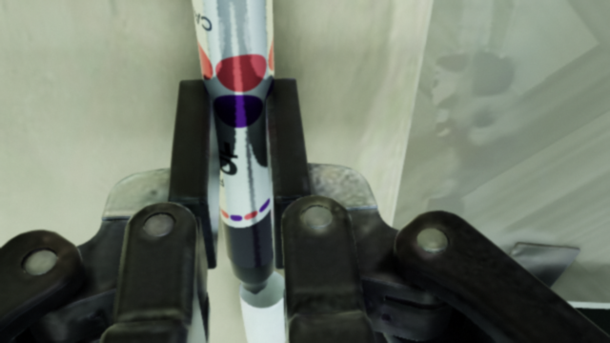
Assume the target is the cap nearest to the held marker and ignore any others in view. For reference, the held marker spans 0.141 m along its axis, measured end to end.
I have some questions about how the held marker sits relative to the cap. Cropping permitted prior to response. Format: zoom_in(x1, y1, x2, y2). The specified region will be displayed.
zoom_in(200, 223, 320, 343)
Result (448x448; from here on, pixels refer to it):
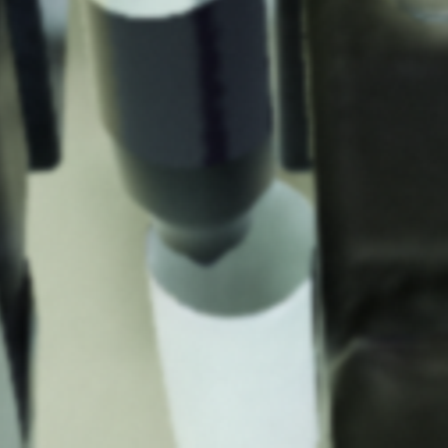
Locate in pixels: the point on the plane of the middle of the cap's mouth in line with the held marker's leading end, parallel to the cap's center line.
(207, 266)
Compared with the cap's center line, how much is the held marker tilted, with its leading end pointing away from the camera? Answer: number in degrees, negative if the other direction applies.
1
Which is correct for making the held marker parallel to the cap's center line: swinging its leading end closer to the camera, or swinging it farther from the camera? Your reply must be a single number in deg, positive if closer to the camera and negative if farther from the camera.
1
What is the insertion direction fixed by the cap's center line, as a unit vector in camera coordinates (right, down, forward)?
[0.00, 0.70, 0.72]
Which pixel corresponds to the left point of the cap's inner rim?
(147, 252)
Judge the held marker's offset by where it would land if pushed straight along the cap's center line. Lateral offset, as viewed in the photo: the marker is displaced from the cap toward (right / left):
Left
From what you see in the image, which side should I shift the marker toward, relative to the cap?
The right
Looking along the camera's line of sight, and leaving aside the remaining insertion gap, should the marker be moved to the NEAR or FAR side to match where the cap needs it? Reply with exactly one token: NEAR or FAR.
FAR
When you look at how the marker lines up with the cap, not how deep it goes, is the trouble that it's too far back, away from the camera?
No
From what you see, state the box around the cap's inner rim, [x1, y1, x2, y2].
[148, 173, 319, 316]
